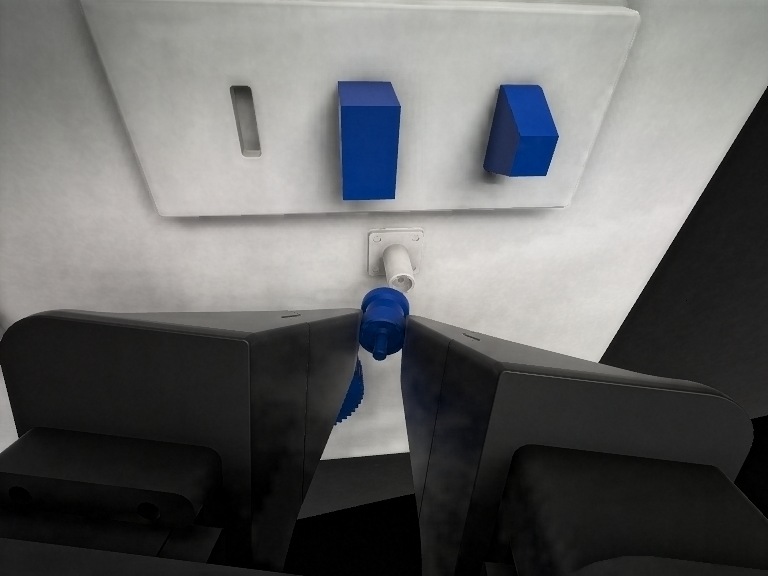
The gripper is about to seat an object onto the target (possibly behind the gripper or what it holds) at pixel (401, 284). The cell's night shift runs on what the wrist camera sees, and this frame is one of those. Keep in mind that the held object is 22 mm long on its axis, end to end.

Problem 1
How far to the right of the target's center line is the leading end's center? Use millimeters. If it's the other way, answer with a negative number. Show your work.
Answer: Leading end at (385, 306), target at (401, 284)
Gap along the axis ≈ 5.0 mm
Pushed straight on, it lands at (383, 294)
Its miss has a component of 19.8 px to the left
Scale that way ≈ 3.29 px/mm
Offset = 19.8 / 3.29 = 6.0 mm
Final answer: -6.0

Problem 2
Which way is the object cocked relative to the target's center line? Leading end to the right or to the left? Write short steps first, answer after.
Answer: Leading end at (385, 306)
20 mm back along its center line: (379, 352)
If it were straight, that would be at (394, 359)
The difference has a component of 12.7 px to the left
At about 3.84 px/mm, that's 12.7 / 3.84 = 3.3 mm
Its back end leans asin(3.3 / 20) = 9° that way, so its leading end points to the right
Final answer: Right

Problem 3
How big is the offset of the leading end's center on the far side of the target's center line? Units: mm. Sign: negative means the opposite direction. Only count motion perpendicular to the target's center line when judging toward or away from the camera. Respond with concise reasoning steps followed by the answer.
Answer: Leading end at (385, 306), target at (401, 284)
Gap along the axis ≈ 5.0 mm
Pushed straight on, it lands at (383, 294)
Its miss has a component of 6.3 px further from the camera
Scale that way ≈ 2.41 px/mm
Offset = 6.3 / 2.41 = 2.6 mm
Final answer: 2.6

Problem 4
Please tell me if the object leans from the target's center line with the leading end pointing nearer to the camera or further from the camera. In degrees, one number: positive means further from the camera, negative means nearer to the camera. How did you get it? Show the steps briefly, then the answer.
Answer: Leading end at (385, 306)
20 mm back along its center line: (379, 352)
If it were straight, that would be at (394, 359)
The difference has a component of 8.2 px nearer to the camera
At about 2.42 px/mm, that's 8.2 / 2.42 = 3.4 mm
Its back end leans asin(3.4 / 20) = 10° that way, so its leading end points further from the camera
Final answer: 10

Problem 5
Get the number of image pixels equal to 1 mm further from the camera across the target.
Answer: 2.4

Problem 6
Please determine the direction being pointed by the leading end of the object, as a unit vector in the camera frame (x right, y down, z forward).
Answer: [0.08, -0.56, 0.83]

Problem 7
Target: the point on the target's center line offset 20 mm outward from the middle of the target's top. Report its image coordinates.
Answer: (412, 334)

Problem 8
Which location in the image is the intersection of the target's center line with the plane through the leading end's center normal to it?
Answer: (404, 296)
